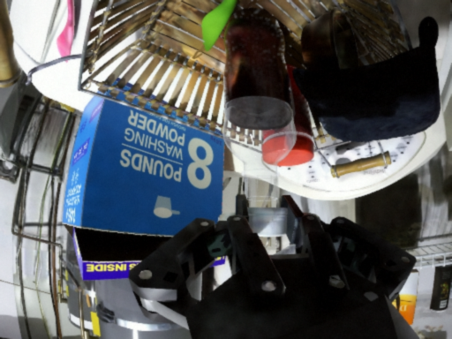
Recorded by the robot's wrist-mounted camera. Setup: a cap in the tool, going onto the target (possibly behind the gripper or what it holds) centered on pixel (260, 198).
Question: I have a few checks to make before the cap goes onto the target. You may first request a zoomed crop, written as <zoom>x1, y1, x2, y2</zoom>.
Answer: <zoom>200, 150, 300, 250</zoom>
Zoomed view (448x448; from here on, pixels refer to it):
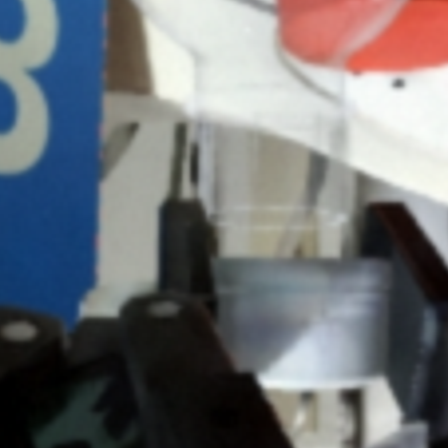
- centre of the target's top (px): (272, 218)
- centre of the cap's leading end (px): (295, 260)
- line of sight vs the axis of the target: 81.8 deg
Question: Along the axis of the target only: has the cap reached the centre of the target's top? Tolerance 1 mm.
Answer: no
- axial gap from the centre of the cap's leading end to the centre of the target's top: 7.8 mm
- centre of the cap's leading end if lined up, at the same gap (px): (270, 264)
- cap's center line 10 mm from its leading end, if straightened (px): (293, 321)
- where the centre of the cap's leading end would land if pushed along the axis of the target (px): (295, 212)
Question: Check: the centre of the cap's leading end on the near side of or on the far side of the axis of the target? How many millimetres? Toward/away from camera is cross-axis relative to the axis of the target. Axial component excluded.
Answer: Can't tell exactly from this view: somewhere between 20.0 mm to the near side and 1.0 mm to the near side. I'd look again from closer, or from another side.
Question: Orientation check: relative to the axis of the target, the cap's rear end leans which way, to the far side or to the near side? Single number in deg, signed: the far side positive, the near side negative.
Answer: +4.3
